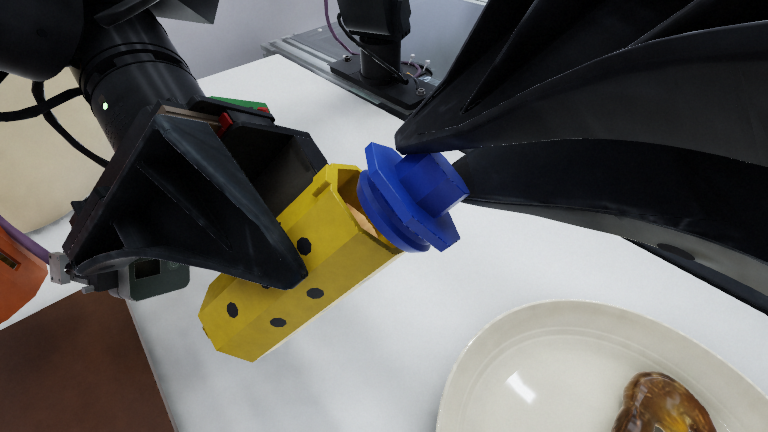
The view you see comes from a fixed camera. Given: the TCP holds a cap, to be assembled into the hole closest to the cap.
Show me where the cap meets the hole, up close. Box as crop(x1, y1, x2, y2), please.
crop(230, 140, 490, 400)
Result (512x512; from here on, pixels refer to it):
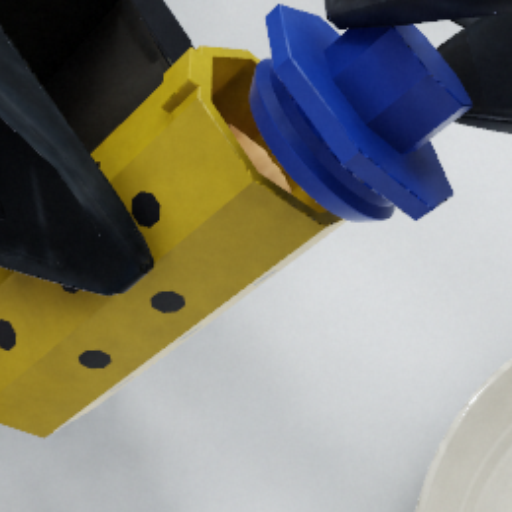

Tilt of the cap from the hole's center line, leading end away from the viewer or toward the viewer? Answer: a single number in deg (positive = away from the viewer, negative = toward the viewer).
-2.2

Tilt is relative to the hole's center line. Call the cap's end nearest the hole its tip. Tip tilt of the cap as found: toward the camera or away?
As found, the tip is tilted 2.2° toward the camera.

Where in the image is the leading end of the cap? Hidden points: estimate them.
[312, 149]

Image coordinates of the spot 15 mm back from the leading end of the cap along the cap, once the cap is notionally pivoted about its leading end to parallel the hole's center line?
[369, 102]

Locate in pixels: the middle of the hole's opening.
[283, 130]

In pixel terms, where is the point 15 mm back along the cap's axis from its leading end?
[370, 101]

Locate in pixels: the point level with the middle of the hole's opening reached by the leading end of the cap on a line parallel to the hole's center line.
[287, 169]

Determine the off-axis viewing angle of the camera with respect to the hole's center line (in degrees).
66.6

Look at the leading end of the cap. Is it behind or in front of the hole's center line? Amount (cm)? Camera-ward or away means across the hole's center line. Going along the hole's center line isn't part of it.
1.09 cm in front

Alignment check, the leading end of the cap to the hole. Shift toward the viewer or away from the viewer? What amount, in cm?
1.09 cm away
